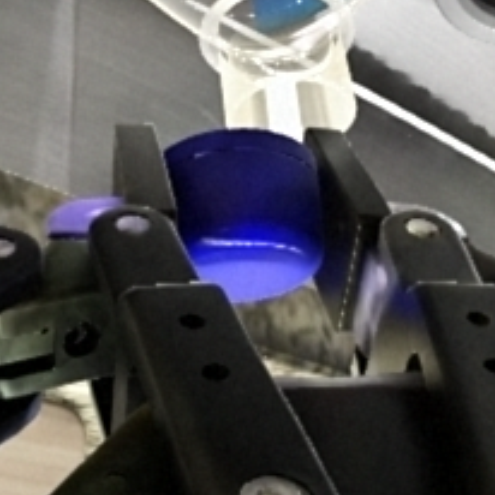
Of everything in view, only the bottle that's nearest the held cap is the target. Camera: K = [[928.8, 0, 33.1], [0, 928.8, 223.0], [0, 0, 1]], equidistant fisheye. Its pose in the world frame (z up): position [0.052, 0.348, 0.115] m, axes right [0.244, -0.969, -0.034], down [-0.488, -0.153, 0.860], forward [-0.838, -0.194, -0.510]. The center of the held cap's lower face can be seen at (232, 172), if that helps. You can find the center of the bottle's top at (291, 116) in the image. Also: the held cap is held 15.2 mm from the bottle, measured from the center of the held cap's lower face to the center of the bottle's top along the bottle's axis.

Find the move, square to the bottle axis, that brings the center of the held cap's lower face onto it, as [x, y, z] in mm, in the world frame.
[0.7, -13.7, 0.0]
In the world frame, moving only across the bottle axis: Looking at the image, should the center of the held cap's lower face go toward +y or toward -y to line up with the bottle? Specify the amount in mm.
-y, 13.7 mm
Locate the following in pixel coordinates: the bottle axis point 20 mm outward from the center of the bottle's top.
(304, 205)
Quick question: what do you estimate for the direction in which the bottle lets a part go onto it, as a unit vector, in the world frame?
[0.00, 0.00, -1.00]
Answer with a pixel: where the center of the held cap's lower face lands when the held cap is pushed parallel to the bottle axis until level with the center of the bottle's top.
(225, 104)
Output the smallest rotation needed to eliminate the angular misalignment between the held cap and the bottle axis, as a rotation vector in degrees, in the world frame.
[-2, 4, 0]
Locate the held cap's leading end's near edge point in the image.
(223, 127)
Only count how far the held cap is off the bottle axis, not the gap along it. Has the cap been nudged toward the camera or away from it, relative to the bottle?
Toward it
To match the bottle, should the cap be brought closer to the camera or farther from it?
Farther
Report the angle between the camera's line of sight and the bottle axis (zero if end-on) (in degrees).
54°
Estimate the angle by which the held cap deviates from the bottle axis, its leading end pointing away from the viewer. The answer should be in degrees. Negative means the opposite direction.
-4
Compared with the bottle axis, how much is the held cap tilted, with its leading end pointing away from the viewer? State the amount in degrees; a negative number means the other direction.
-4
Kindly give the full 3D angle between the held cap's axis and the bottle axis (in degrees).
4°
